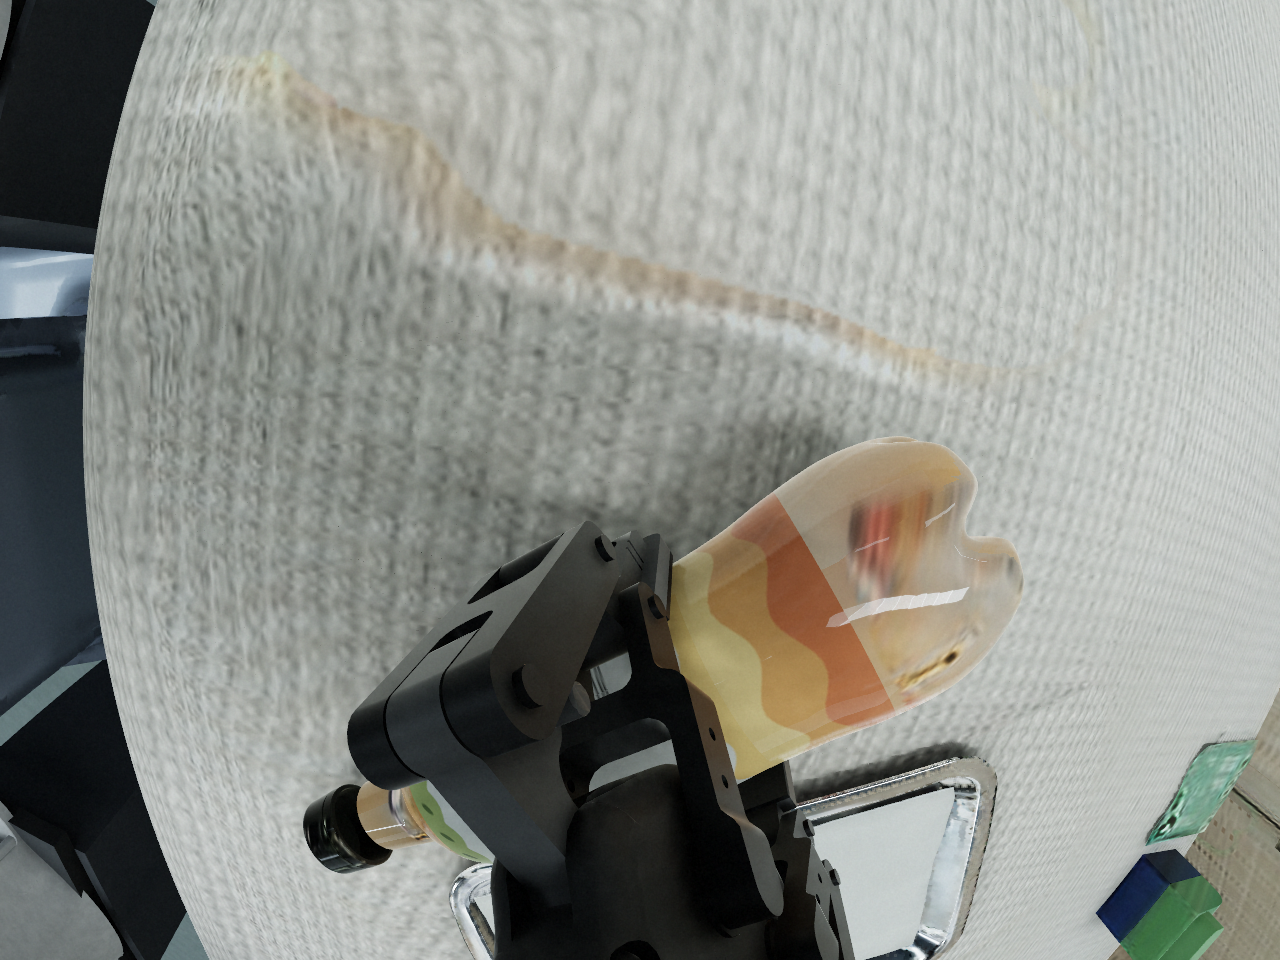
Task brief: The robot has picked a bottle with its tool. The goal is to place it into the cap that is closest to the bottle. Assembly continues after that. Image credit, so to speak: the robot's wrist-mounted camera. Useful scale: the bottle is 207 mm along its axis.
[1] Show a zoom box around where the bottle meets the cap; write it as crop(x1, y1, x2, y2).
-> crop(300, 750, 480, 930)
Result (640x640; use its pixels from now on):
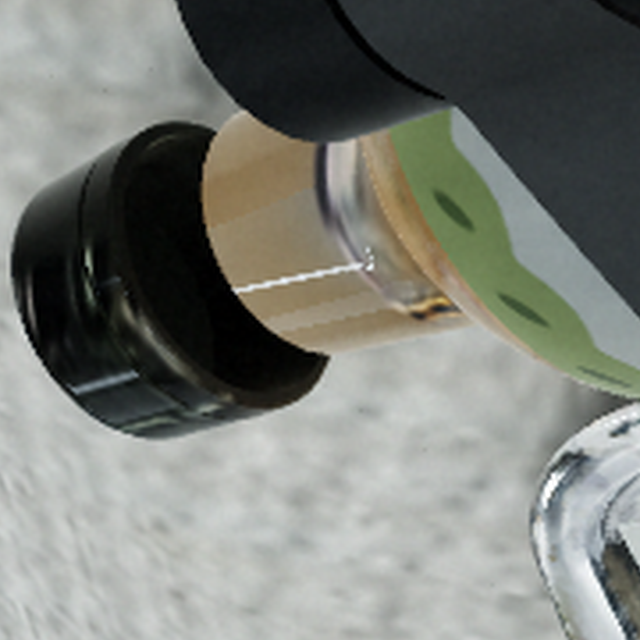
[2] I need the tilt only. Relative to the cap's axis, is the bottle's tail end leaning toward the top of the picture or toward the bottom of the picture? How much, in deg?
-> Down, 2°
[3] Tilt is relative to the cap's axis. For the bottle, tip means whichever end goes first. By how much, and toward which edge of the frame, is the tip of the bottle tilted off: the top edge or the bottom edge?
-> 2° toward the top edge
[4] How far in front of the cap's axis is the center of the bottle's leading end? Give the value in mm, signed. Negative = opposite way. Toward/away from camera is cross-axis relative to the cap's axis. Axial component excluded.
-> 1.9
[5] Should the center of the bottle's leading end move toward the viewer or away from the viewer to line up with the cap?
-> Away
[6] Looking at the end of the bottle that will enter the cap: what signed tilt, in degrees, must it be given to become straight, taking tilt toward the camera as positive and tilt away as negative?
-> 6°
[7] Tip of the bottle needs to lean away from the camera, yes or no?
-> No
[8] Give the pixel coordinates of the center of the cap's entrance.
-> [228, 262]
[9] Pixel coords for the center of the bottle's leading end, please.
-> [303, 228]
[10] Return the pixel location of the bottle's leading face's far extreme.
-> [381, 194]
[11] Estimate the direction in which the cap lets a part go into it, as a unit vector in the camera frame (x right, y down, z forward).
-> [-0.85, 0.52, 0.04]
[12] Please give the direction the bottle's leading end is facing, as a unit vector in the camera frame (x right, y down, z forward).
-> [-0.85, 0.51, 0.15]
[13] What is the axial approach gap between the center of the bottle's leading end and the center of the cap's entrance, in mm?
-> 12.6 mm
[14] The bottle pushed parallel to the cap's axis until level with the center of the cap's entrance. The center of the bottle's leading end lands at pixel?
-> [217, 266]
